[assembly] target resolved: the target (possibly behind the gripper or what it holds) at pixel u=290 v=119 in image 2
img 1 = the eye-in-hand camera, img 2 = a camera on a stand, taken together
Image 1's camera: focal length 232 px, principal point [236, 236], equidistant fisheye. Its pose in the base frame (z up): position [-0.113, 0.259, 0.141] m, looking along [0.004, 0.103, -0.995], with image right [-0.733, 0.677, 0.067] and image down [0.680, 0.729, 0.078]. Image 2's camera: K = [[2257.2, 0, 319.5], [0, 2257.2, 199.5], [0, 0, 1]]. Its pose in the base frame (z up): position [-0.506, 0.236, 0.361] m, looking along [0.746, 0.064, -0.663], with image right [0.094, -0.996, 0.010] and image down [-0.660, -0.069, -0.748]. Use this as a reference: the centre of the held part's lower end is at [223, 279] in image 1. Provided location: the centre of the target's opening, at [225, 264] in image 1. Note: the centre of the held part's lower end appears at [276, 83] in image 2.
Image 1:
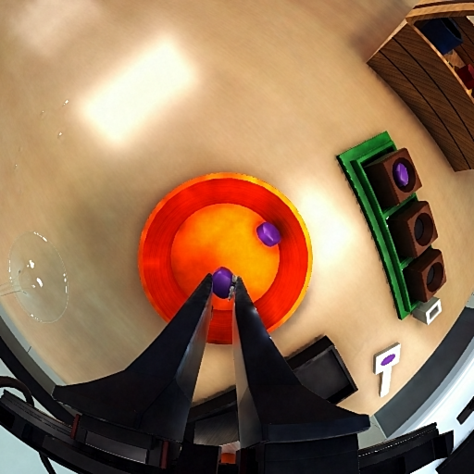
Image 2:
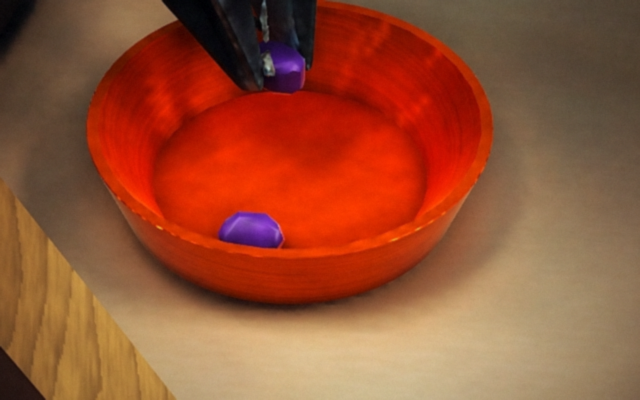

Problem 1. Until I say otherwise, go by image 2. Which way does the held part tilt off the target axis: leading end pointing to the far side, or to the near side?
Near side

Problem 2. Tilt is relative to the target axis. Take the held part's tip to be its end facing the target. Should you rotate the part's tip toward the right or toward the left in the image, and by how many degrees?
Toward the right, 2°

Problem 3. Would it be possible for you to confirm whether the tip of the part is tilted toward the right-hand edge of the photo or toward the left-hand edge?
It is tilted toward the left-hand edge.

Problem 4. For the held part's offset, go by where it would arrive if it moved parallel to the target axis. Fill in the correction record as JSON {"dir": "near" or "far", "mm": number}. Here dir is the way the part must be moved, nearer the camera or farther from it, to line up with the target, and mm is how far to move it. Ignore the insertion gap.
{"dir": "near", "mm": 5.8}

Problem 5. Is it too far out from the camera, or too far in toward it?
Too far out from the camera, 5.8 mm.
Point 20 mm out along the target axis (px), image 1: [226, 273]
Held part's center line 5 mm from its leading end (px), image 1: [222, 283]
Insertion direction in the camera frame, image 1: [-0.07, -0.08, 0.99]
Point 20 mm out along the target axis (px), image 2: [290, 52]
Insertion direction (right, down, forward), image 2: [-0.01, 0.75, 0.66]
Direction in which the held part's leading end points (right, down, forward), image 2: [-0.04, 0.80, 0.60]
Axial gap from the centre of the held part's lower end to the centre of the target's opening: 6.1 mm
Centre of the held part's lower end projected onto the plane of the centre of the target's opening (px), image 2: [276, 103]
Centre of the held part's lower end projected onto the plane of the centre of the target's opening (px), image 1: [223, 276]
